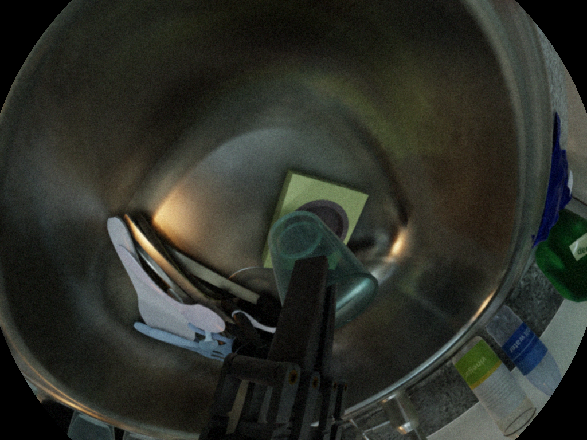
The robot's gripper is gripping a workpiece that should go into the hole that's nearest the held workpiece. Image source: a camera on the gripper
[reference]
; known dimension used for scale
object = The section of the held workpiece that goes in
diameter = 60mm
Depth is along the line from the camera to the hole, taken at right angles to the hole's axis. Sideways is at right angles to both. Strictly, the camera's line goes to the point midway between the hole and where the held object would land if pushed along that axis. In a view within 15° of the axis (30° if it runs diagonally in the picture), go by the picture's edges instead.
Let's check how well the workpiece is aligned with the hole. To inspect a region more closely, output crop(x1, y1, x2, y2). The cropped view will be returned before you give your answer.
crop(200, 200, 380, 380)
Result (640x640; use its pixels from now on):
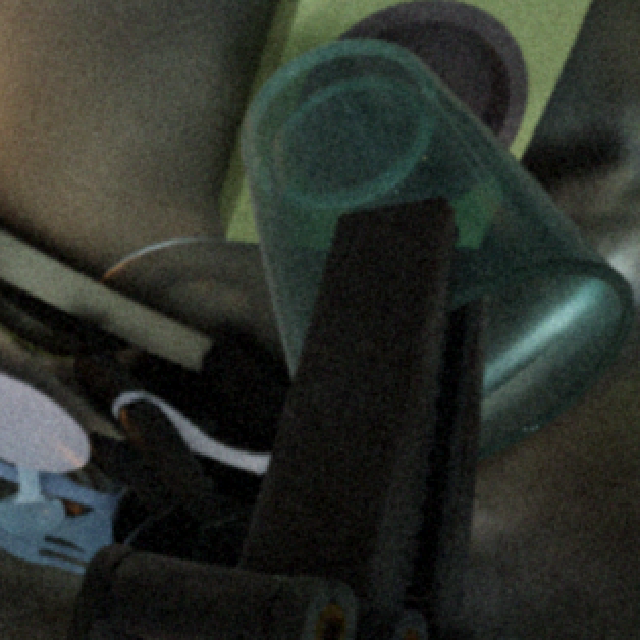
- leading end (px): (340, 124)
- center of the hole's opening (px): (416, 116)
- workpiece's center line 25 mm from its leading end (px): (370, 181)
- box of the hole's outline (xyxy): [315, 20, 509, 200]
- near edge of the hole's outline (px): (372, 37)
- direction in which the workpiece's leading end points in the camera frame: [-0.30, -0.54, 0.79]
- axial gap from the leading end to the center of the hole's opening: 6 mm
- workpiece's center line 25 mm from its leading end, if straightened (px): (365, 173)
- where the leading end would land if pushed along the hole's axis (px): (335, 113)
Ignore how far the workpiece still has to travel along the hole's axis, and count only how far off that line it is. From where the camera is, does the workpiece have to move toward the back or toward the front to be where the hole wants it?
back
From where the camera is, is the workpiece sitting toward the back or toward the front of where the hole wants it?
front
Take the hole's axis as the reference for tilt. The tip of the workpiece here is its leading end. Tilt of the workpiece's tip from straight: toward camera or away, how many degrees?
Toward, 8°
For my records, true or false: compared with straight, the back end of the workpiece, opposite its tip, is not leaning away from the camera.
False
